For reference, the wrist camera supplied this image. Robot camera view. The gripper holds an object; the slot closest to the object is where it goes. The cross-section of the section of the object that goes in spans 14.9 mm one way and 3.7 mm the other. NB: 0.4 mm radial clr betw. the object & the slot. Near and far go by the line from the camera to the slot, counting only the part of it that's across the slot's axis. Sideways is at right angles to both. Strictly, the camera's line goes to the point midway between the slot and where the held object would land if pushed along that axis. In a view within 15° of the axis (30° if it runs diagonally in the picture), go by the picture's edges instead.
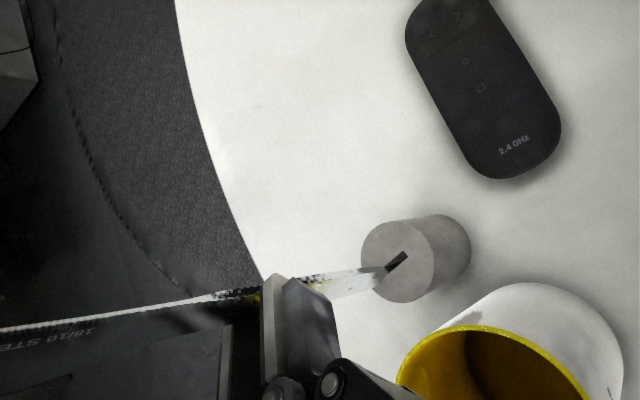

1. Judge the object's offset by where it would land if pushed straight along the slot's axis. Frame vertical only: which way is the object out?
Toward the bottom
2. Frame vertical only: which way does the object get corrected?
Toward the top
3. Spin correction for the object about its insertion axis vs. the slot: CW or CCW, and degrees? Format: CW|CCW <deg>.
CW 11
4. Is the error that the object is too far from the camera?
Yes
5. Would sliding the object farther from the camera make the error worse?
Yes
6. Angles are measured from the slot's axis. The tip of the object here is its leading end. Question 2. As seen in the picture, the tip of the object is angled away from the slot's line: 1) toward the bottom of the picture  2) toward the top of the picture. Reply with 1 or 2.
1
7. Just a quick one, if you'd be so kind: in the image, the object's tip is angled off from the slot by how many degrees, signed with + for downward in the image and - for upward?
+4°
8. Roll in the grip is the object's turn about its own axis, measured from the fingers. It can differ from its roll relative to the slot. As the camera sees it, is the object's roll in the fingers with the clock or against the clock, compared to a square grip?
against the clock
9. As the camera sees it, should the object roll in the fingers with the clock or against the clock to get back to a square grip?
with the clock
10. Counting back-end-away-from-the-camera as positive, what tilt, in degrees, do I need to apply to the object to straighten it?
6 degrees
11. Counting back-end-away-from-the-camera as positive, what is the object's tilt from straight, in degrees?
-6 degrees
